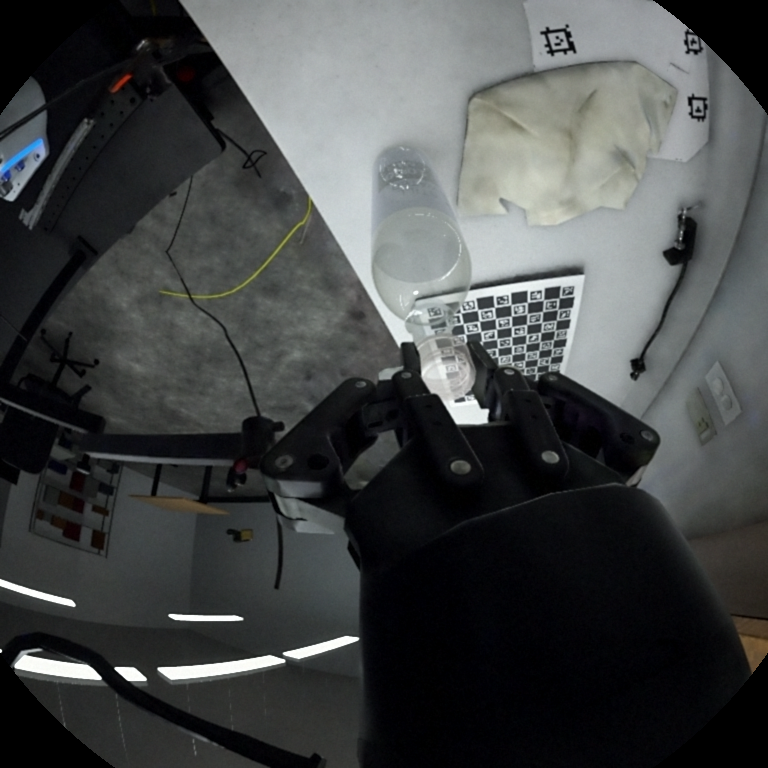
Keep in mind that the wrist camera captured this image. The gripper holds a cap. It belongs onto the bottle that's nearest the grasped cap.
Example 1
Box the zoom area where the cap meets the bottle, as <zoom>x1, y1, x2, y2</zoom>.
<zoom>330, 250, 490, 410</zoom>
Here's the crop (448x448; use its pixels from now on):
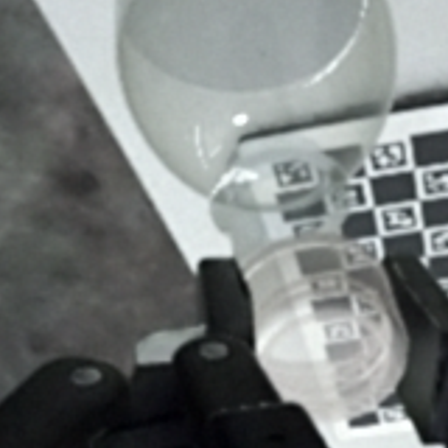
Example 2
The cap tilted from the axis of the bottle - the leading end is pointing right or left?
Left
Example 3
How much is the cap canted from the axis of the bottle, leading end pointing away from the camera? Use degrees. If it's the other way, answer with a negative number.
15
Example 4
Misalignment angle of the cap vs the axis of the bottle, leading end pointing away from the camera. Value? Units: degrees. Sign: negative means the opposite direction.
15
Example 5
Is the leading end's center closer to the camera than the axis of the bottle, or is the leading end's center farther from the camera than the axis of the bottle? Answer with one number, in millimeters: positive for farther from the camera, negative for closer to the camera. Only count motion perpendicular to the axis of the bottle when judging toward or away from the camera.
-6.2
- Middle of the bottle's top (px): [281, 209]
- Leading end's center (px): [309, 300]
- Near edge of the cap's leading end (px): [298, 233]
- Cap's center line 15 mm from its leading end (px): [322, 351]
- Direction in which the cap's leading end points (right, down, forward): [-0.02, -0.67, 0.74]
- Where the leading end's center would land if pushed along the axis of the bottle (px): [291, 187]
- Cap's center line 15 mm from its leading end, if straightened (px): [319, 366]
